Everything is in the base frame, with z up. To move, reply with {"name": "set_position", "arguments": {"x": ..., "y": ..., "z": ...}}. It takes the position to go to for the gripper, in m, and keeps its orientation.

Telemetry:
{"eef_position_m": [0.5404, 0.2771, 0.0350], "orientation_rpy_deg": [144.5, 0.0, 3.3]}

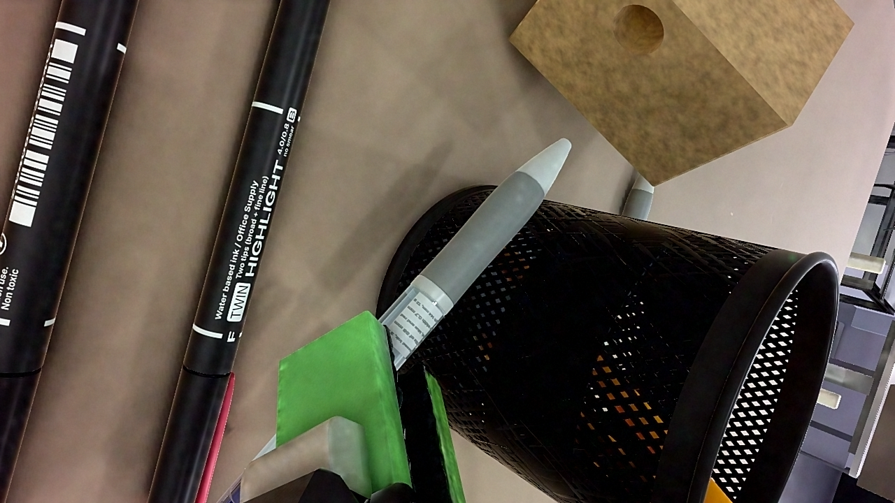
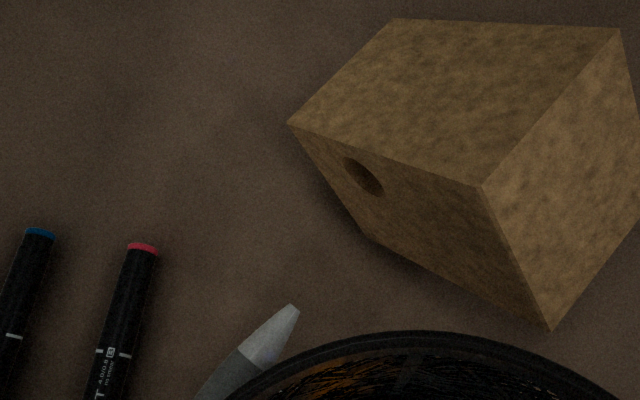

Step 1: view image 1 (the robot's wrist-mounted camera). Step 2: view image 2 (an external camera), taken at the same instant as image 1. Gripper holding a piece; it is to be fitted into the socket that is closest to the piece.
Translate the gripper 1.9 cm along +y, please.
{"name": "set_position", "arguments": {"x": 0.5404, "y": 0.2961, "z": 0.0350}}
